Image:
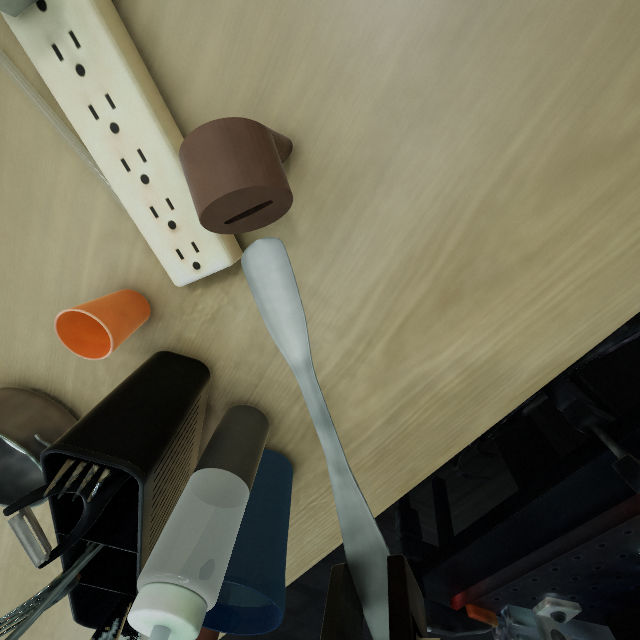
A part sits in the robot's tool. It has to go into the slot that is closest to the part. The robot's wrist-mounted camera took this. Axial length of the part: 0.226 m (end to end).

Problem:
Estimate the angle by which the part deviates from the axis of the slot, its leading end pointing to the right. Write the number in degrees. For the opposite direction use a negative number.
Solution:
-0.9
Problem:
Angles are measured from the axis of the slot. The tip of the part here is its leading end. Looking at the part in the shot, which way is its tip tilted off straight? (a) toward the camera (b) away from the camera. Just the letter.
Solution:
b
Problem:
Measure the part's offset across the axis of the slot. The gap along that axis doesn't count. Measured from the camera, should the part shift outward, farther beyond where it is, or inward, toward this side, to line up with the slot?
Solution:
Outward
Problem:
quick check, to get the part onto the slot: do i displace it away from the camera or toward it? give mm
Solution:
away from the camera, 4.1 mm
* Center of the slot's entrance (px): (248, 212)
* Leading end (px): (257, 240)
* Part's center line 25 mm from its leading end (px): (275, 291)
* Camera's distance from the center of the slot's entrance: 15.5 cm
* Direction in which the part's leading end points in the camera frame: [-0.34, -0.94, 0.08]
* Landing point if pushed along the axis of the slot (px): (247, 208)
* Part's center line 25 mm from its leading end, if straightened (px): (274, 291)
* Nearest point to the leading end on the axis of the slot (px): (258, 243)
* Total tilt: 2.3°
